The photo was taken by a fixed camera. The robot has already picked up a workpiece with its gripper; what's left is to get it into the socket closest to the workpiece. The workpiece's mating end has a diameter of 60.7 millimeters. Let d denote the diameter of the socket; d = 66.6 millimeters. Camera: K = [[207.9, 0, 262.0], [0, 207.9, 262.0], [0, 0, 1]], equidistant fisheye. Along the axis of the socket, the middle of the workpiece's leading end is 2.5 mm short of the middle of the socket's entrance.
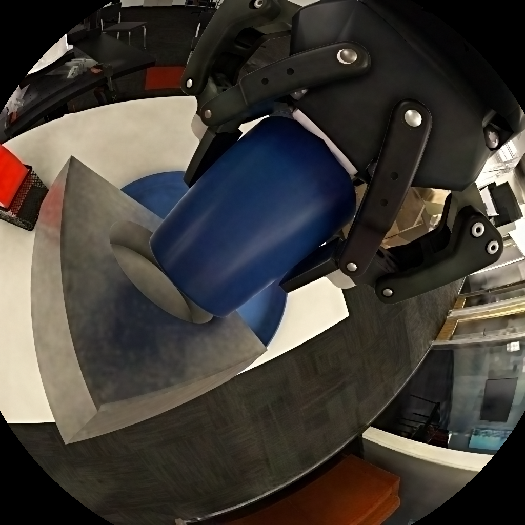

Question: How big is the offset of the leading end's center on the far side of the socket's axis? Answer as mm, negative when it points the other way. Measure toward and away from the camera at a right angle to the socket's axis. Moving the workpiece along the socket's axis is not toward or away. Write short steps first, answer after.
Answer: Leading end at (188, 277), socket at (165, 267)
Gap along the axis ≈ 2.5 mm
Pushed straight in, it lands at (185, 280)
Its miss has a component of 5.1 px further from the camera
Scale that way ≈ 0.68 px/mm
Offset = 5.1 / 0.68 = 7.5 mm
Final answer: +7.5
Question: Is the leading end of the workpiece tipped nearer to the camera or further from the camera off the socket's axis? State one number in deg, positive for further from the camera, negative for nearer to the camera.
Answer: -5
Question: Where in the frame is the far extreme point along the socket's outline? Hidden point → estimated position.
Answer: (180, 256)
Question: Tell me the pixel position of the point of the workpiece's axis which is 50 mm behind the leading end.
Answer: (258, 211)
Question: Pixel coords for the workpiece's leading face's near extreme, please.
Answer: (179, 292)
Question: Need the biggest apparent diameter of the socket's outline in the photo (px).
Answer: 136 px
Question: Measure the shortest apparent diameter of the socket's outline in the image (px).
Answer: 53 px
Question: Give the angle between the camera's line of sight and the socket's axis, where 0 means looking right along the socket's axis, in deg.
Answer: 69°
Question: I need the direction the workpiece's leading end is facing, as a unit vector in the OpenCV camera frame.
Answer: [-0.73, 0.69, -0.07]
